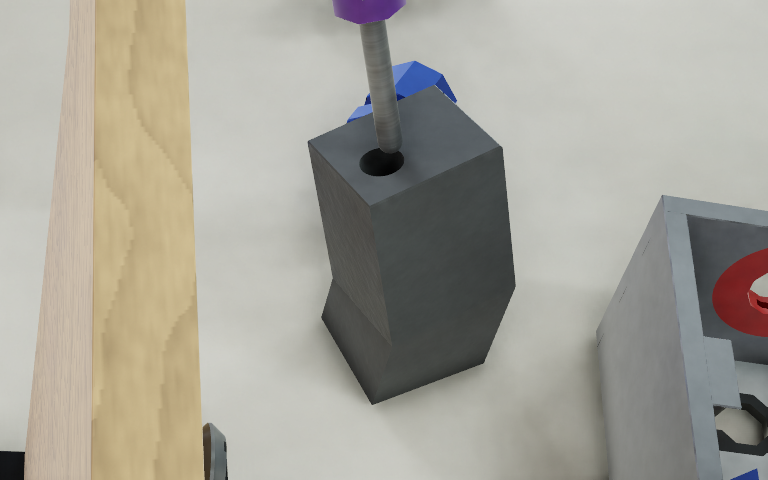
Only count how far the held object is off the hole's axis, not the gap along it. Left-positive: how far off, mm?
-3 mm
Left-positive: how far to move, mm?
3 mm
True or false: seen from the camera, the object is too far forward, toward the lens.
False
